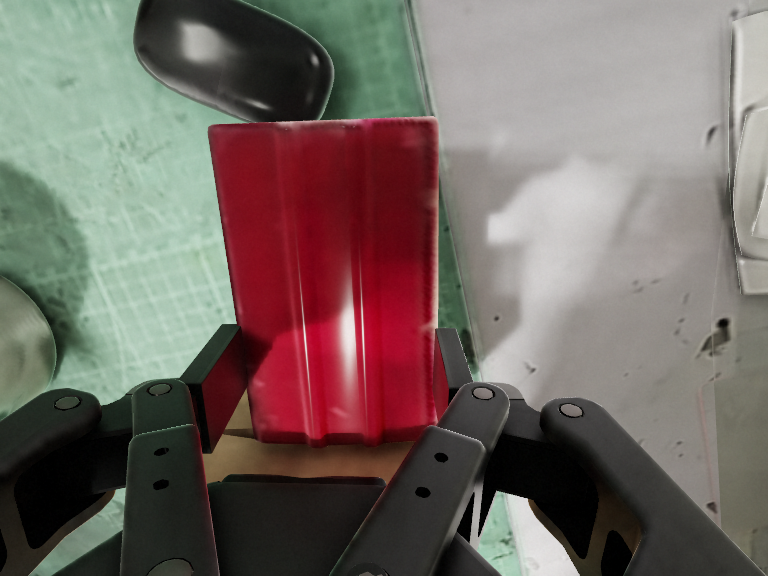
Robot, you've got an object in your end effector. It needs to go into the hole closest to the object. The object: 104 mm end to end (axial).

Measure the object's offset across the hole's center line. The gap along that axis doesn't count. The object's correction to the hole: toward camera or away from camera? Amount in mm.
Away from camera, 12.3 mm.
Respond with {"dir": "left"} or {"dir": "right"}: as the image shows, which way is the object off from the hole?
{"dir": "right"}
